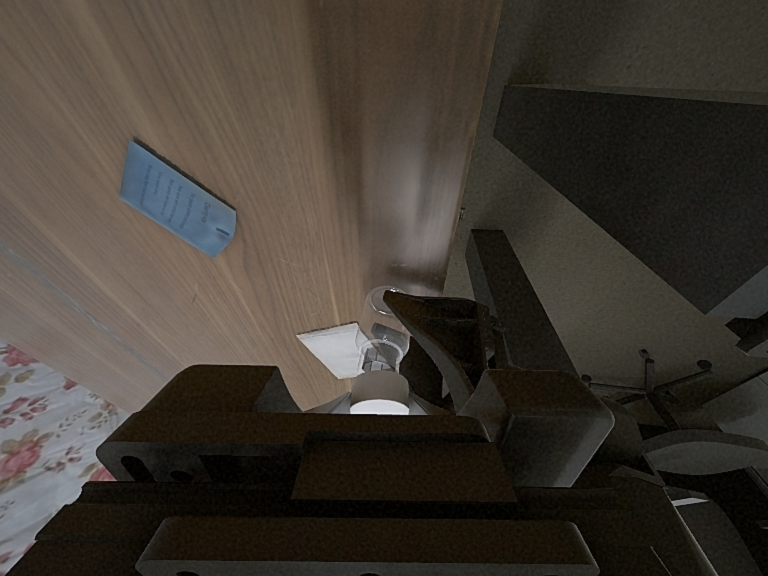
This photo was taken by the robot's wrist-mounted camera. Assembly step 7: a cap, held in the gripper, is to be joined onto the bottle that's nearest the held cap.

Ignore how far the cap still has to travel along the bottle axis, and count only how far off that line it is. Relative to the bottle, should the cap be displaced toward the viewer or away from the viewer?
Away from the viewer

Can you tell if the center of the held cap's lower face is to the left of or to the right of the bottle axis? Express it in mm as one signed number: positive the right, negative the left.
3

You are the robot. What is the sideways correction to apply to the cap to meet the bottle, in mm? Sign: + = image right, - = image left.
-3 mm

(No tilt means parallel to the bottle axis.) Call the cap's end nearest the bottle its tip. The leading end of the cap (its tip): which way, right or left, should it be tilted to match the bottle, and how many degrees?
Right, 6.8°
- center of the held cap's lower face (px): (380, 384)
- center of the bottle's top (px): (378, 369)
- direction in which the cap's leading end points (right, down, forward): [0.01, -0.66, 0.75]
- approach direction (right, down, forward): [0.13, -0.65, 0.75]
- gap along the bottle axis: 20 mm
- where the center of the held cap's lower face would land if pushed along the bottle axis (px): (383, 357)
